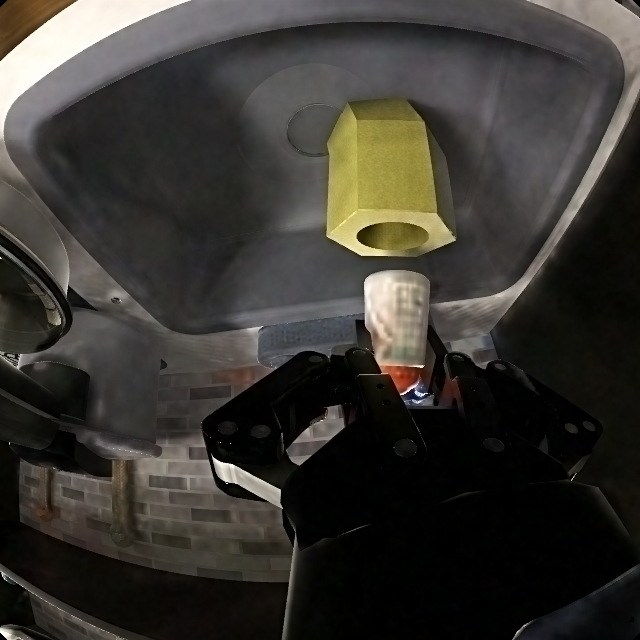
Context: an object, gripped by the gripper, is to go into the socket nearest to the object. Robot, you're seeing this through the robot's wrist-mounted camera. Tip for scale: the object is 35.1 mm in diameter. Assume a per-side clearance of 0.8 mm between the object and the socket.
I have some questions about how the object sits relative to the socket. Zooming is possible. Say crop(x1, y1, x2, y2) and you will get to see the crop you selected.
crop(270, 180, 540, 450)
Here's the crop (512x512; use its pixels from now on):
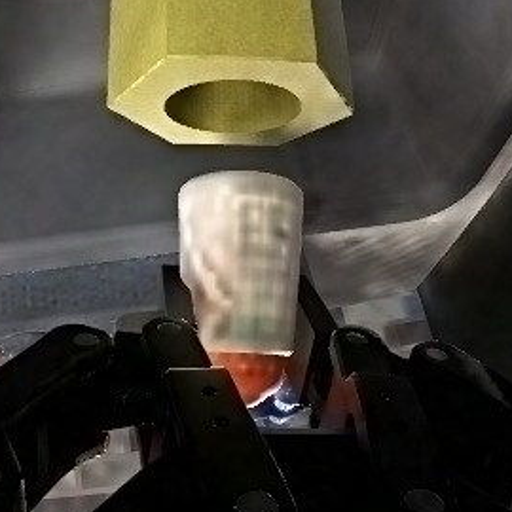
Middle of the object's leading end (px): (241, 188)
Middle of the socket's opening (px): (232, 109)
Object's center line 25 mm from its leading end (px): (239, 276)
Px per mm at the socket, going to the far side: 1.4
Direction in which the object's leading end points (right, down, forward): [0.07, -0.98, 0.17]
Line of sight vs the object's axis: 71.8°
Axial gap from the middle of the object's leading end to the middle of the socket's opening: 17.9 mm
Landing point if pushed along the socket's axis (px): (239, 129)
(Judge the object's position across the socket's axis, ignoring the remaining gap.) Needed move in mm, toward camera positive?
15.1 mm
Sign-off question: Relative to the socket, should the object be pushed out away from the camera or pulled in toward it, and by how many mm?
In toward the camera, 15.1 mm
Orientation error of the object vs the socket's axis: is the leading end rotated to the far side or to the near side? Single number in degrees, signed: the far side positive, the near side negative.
3.2
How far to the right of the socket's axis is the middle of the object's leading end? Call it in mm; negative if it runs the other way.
1.8
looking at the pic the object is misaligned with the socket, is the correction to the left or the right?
to the left
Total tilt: 3.3°
